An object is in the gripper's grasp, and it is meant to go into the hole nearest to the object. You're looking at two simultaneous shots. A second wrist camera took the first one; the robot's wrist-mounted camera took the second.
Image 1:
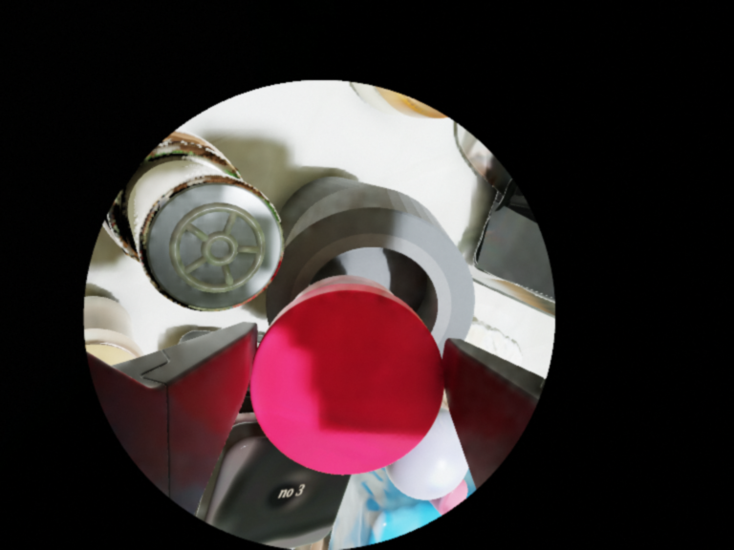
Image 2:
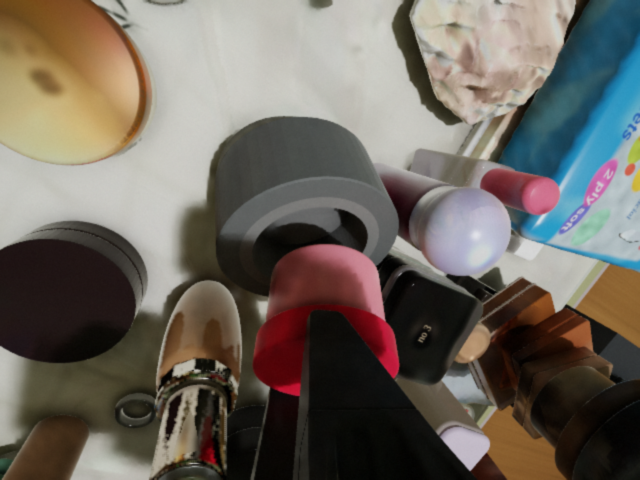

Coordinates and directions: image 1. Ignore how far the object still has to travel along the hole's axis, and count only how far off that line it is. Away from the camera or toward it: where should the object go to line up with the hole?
Toward it

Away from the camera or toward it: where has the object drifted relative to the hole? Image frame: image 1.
Away from it

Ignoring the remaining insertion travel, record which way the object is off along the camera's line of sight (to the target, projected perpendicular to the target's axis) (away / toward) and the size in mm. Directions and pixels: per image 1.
Away, 6.3 mm

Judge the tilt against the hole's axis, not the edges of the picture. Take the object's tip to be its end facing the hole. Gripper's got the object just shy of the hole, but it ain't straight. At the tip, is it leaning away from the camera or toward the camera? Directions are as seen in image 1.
Away

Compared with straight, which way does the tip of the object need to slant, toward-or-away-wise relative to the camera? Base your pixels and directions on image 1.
Toward the camera

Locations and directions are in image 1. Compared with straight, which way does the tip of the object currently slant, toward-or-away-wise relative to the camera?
Away from the camera

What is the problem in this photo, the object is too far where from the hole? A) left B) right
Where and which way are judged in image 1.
A

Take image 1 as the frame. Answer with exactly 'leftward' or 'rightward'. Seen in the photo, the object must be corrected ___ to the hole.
rightward

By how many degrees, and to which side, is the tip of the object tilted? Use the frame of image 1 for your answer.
2.1° to the left
